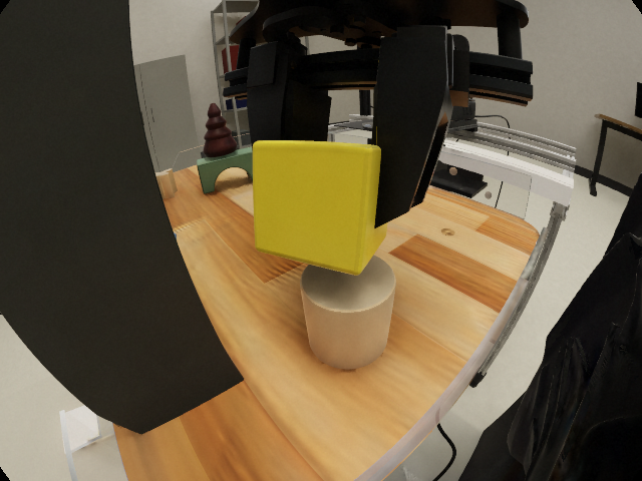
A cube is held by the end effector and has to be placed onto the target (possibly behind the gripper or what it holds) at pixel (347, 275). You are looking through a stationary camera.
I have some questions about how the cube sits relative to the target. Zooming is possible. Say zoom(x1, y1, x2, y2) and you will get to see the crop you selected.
zoom(170, 130, 410, 370)
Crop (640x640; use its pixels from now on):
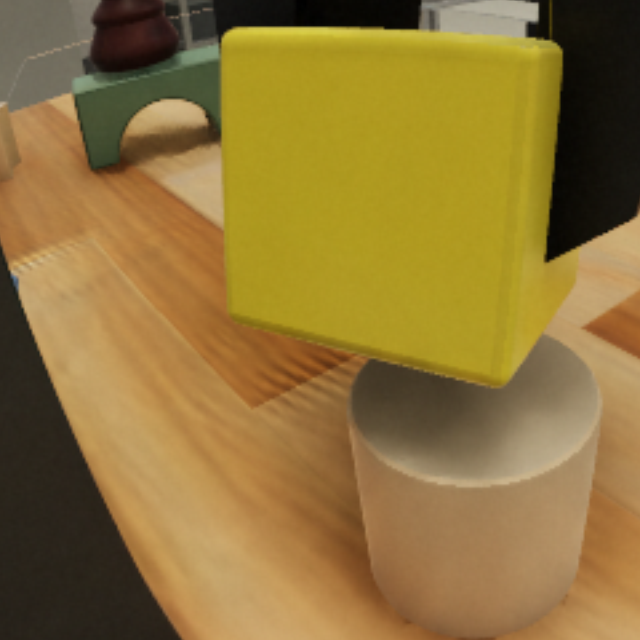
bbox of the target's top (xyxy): [346, 317, 602, 483]

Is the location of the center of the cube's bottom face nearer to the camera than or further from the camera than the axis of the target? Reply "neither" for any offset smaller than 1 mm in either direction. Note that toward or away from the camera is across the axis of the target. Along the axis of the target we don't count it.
further
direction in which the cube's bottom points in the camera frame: [-0.04, 0.93, 0.36]
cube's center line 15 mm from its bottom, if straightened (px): (407, 176)
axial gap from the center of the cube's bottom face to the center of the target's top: 9.4 mm
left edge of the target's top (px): (345, 394)
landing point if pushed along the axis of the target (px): (421, 375)

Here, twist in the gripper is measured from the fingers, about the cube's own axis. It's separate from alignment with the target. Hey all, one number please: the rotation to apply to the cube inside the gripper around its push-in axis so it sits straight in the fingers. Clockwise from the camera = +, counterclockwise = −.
5°

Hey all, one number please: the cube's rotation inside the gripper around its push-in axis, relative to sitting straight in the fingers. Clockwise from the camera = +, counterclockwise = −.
-5°
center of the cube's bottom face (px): (416, 305)
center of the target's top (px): (474, 389)
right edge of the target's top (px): (601, 382)

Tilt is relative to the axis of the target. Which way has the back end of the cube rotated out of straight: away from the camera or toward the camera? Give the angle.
Away from the camera, 11°

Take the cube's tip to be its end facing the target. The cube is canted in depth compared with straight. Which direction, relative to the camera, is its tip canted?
Toward the camera

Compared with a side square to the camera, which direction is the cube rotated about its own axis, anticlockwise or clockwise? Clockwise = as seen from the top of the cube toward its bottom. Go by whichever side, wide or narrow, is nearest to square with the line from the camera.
clockwise

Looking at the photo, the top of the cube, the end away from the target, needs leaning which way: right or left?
left

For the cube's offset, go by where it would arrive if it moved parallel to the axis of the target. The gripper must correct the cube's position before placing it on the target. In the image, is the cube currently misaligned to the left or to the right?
To the left
